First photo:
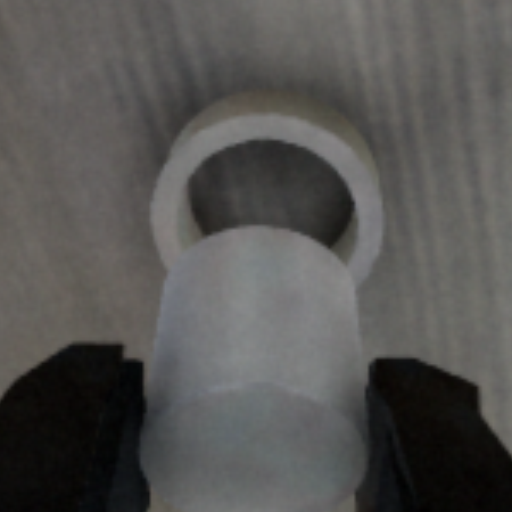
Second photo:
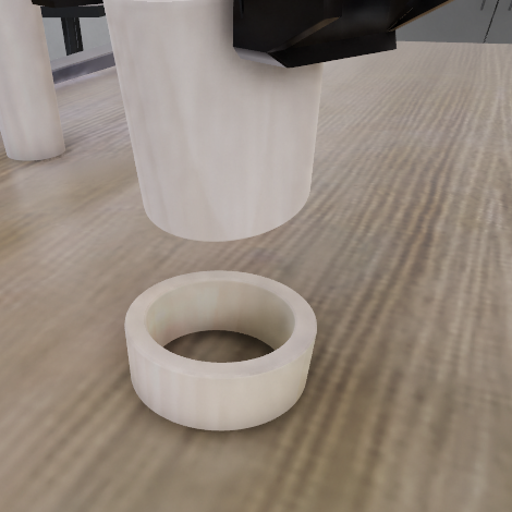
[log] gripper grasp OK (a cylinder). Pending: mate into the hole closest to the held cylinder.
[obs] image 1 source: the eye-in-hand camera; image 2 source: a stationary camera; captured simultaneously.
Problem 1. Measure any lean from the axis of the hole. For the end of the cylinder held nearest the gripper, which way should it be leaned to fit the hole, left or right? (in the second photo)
right

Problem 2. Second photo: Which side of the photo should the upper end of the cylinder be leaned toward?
The right.

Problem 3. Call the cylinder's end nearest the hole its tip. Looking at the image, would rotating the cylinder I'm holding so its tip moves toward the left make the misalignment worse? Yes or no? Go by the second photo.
No

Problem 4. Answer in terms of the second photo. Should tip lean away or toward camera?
toward

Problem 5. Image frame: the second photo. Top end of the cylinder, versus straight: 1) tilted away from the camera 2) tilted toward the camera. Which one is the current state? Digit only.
2
